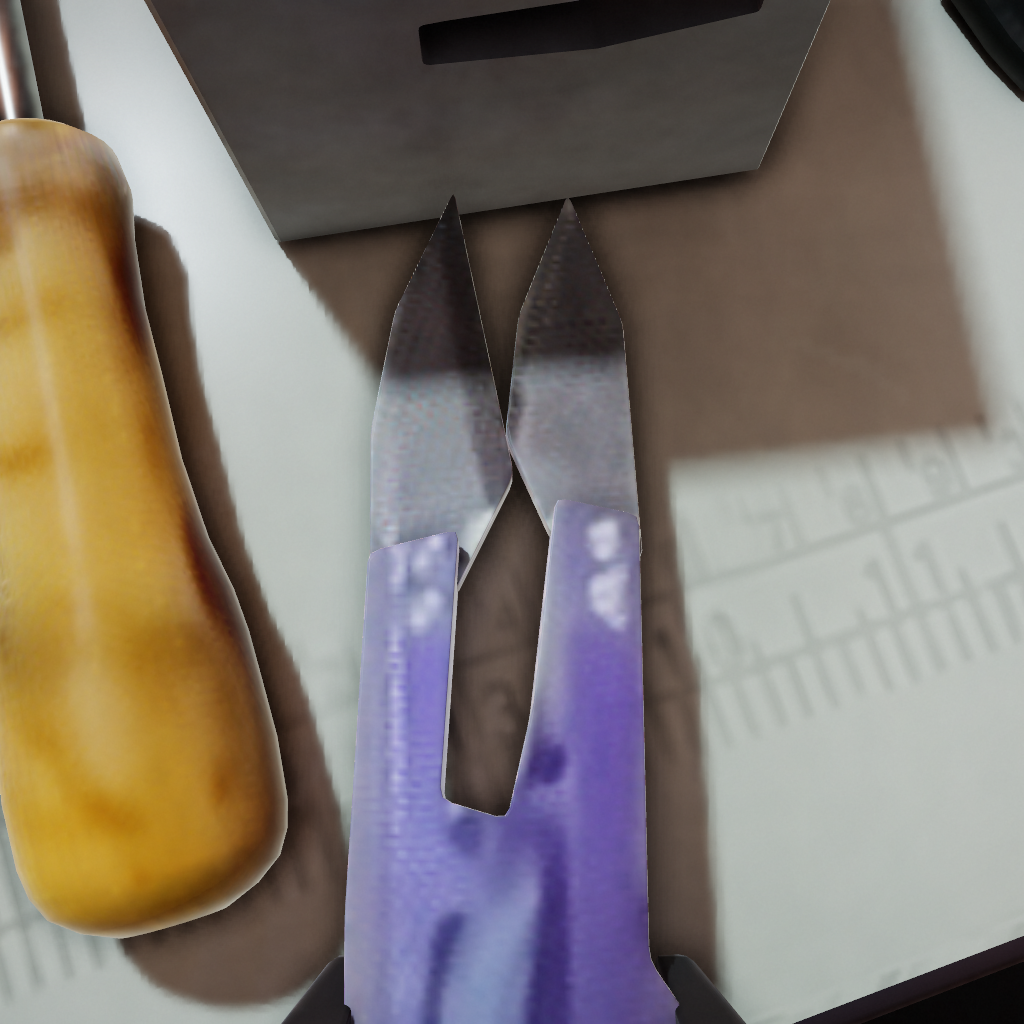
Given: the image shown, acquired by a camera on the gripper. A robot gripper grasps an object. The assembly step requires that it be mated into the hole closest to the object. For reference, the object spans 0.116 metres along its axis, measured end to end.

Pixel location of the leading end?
(509, 197)
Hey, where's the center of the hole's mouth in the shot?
(592, 24)
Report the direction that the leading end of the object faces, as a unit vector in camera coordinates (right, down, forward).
[0.02, -0.95, 0.32]
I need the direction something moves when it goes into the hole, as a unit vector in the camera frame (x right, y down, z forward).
[-0.15, -0.97, 0.17]
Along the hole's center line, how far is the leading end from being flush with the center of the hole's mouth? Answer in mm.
4 mm
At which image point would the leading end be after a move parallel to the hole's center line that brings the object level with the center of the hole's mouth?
(504, 166)
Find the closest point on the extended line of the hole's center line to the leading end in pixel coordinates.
(599, 61)
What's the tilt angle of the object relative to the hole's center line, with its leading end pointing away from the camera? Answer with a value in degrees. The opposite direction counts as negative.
10
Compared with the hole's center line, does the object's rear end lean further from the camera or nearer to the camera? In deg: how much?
nearer, 10 degrees
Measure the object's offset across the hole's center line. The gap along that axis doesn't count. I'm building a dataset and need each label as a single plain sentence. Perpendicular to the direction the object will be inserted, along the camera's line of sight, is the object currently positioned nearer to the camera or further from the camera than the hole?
It is positioned further from the camera.
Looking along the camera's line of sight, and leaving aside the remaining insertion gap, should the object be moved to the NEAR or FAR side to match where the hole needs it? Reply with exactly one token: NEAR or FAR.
NEAR
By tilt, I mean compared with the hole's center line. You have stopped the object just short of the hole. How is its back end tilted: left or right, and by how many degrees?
Left, 9°
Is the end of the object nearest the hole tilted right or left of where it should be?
right
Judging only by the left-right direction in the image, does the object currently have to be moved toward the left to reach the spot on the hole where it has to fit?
No
